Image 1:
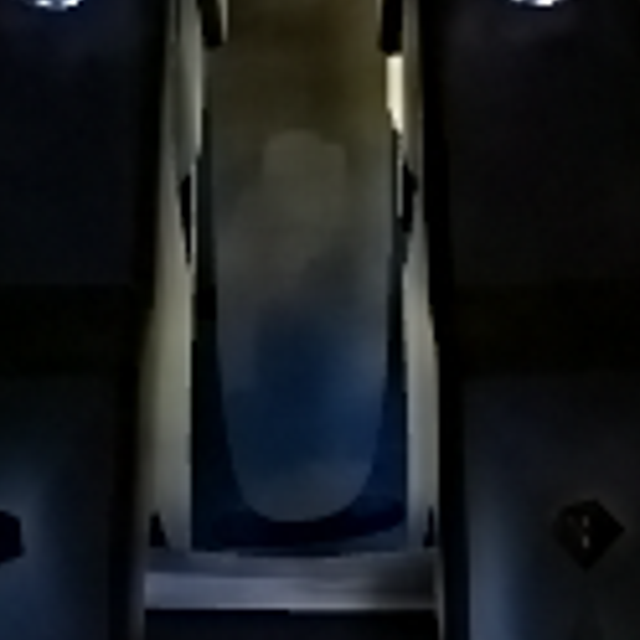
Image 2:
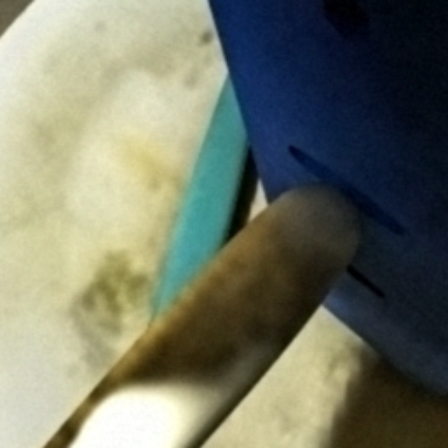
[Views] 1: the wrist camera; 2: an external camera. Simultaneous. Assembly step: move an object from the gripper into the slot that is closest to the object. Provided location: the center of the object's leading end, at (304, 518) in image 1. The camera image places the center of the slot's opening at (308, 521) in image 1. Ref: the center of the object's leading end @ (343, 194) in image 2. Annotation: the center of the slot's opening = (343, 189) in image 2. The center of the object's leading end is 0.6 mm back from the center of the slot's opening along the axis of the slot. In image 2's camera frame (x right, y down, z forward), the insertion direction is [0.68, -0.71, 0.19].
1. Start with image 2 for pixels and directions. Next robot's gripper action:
Swing the object's rear end 4.8° nearer to the camera, pivoting on its leading end. Then push it straight in.
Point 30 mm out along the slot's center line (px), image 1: (308, 340)
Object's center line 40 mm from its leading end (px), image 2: (149, 408)
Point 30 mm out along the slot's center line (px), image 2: (198, 347)
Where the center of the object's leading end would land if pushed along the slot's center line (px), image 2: (346, 191)
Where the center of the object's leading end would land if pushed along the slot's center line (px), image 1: (304, 522)

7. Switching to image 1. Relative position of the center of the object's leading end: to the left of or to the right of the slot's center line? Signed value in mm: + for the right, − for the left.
0
